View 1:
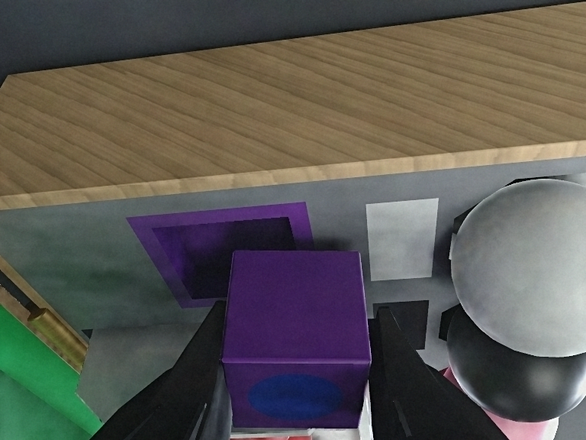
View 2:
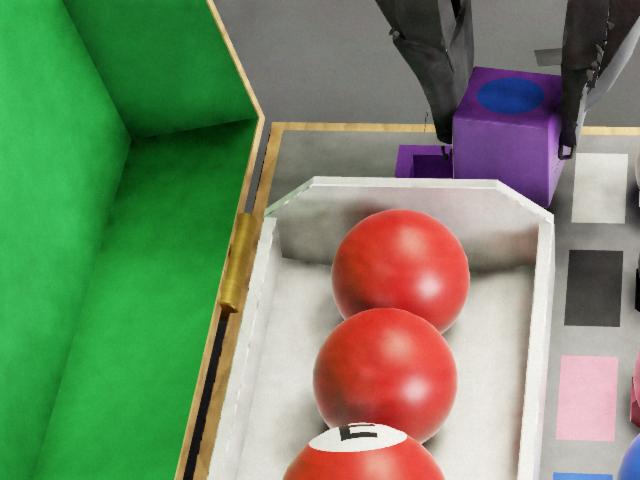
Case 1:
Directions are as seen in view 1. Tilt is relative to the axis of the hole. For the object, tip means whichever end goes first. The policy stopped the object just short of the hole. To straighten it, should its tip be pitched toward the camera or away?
Its tip should be pitched toward the camera.
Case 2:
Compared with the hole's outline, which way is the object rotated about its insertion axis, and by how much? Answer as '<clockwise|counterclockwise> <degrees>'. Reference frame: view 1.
clockwise 7
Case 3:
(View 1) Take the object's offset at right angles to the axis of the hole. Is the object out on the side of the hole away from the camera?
No
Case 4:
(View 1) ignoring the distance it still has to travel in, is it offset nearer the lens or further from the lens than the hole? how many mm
nearer the lens, 1.1 mm
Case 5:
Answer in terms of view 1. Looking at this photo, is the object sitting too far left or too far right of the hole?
It's sitting too far right.
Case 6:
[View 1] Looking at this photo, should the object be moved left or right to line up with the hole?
It should be moved left.
